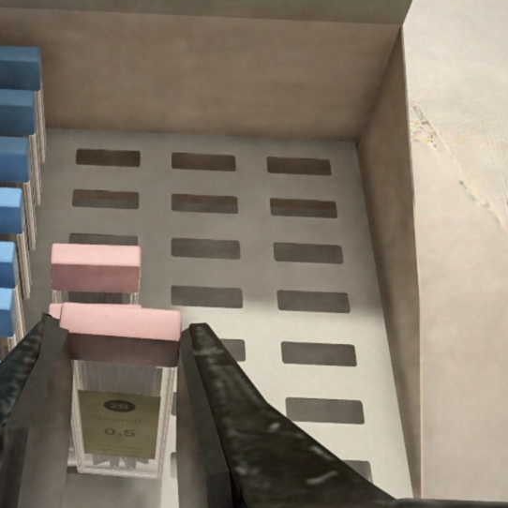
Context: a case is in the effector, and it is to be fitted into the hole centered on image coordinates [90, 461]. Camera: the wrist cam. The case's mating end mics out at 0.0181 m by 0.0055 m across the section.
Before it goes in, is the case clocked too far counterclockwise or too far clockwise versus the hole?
clockwise

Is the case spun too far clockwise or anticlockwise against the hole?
clockwise

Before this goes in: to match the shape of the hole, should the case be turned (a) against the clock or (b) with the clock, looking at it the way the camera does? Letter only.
a

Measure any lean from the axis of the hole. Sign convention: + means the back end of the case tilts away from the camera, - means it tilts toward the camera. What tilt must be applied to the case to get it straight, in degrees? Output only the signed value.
+4

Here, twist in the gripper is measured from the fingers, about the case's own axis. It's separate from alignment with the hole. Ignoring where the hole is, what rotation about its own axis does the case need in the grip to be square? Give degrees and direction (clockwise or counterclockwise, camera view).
3° counterclockwise

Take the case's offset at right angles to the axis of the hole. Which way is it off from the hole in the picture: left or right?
Right

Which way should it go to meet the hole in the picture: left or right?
Left

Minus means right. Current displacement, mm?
-6.5 mm

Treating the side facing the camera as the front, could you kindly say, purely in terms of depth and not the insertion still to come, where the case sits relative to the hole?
In front of it

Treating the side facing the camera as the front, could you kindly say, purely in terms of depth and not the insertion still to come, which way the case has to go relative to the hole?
Toward the back
